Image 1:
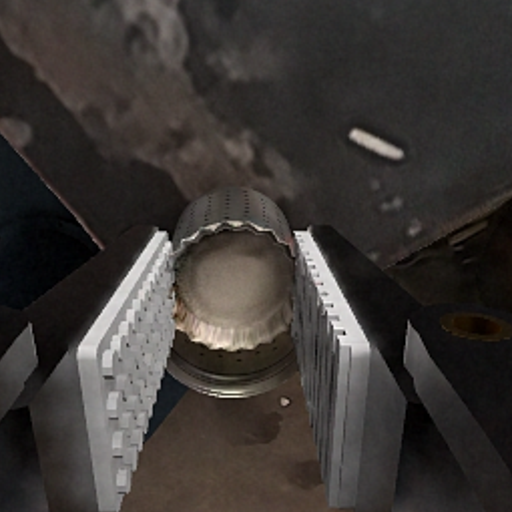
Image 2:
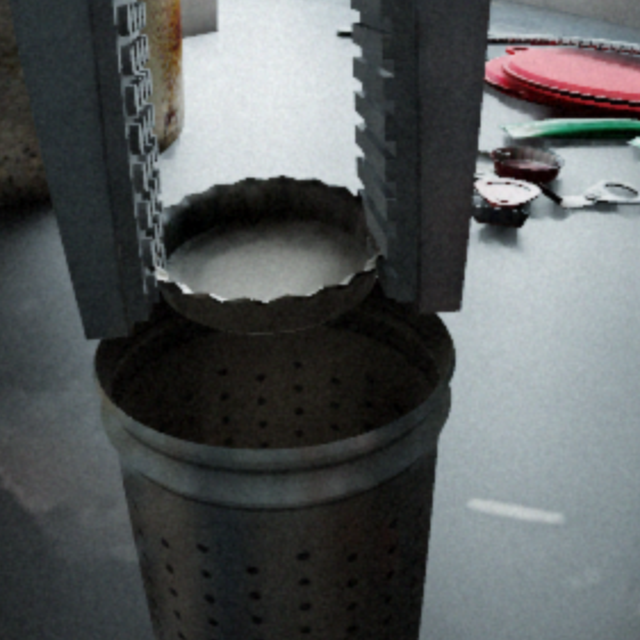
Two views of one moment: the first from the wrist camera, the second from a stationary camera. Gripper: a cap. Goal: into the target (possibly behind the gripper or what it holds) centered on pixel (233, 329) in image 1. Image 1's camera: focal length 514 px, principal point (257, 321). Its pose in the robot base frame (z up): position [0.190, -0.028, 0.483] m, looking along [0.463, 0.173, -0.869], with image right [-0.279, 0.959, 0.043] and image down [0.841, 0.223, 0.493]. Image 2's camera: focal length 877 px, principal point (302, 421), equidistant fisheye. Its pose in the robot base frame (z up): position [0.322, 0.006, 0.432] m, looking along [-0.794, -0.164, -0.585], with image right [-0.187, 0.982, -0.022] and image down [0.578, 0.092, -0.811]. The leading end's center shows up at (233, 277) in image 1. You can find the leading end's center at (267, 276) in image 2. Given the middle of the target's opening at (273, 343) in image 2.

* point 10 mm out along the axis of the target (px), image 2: (269, 256)
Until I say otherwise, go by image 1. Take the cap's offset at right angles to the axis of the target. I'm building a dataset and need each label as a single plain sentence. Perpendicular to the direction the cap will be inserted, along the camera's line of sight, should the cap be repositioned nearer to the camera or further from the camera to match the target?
It should be repositioned further from the camera.
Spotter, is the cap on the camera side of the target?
Yes
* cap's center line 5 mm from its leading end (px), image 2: (265, 238)
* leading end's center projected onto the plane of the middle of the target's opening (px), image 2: (268, 286)
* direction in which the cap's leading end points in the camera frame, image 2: [0.03, 0.75, 0.66]
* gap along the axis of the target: 1.3 mm
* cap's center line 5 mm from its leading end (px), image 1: (233, 289)
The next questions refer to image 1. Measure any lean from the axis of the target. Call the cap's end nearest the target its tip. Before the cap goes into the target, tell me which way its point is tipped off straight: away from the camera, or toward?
Toward
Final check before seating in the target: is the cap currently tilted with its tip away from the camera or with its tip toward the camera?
It is tilted with its tip 5° toward the camera.
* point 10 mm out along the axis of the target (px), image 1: (233, 354)
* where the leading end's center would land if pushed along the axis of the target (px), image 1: (233, 274)
